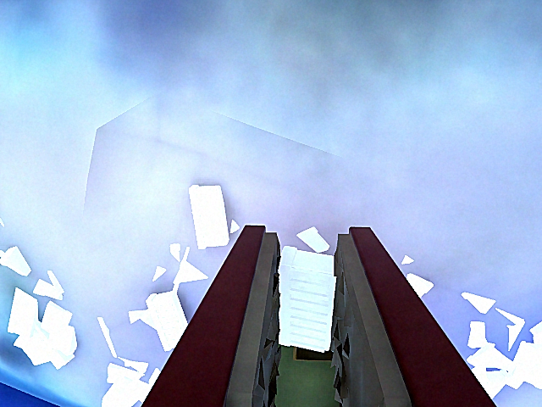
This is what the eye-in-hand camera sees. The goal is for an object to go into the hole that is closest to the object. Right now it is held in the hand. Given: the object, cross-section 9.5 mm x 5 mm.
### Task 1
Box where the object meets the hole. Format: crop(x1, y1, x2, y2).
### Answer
crop(160, 167, 400, 407)
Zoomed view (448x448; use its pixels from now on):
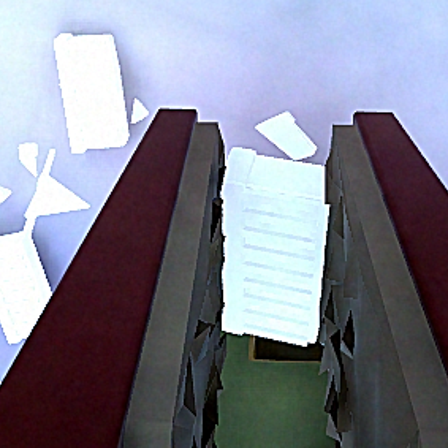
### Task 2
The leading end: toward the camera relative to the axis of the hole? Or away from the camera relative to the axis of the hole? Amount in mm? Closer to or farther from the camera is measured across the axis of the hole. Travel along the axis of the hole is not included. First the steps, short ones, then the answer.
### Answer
Leading end at (272, 322), hole at (299, 344)
Gap along the axis ≈ 8.6 mm
Pushed straight in, it lands at (272, 393)
Its miss has a component of 50.2 px toward the camera
Scale that way ≈ 5.91 px/mm
Offset = 50.2 / 5.91 = 8.5 mm
=> Toward, 8.5 mm
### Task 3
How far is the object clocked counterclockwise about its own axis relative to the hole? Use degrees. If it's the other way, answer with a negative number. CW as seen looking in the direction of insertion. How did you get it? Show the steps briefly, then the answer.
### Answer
Across its leading end, its midline runs from (226, 312) to (318, 332)
Matched to the hole, that would run from (225, 319) to (319, 324)
So it's rolled about 11° clockwise
=> -11
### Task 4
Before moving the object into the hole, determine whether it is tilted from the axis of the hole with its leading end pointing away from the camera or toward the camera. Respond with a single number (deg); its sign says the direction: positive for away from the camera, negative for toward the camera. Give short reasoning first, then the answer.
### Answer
If it were straight, the object would be seen about 56° from end-on
It's seen about 37° from end-on
Its tail end leans 56 - 37 = 19° toward the camera, so its leading end points away from the camera
=> 19
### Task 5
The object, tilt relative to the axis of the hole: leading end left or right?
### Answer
Left
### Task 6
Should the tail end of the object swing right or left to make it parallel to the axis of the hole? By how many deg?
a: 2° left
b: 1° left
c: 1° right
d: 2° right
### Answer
a
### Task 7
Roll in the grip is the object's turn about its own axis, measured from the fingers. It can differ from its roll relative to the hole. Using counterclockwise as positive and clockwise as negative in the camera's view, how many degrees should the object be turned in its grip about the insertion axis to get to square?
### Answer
+12°
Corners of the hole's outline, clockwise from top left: (254, 327), (343, 329), (347, 362), (252, 359)
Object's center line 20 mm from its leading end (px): (277, 175)
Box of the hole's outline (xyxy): [252, 327, 347, 362]
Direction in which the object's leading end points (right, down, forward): [0.02, 0.82, 0.57]
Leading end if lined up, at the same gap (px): (298, 277)
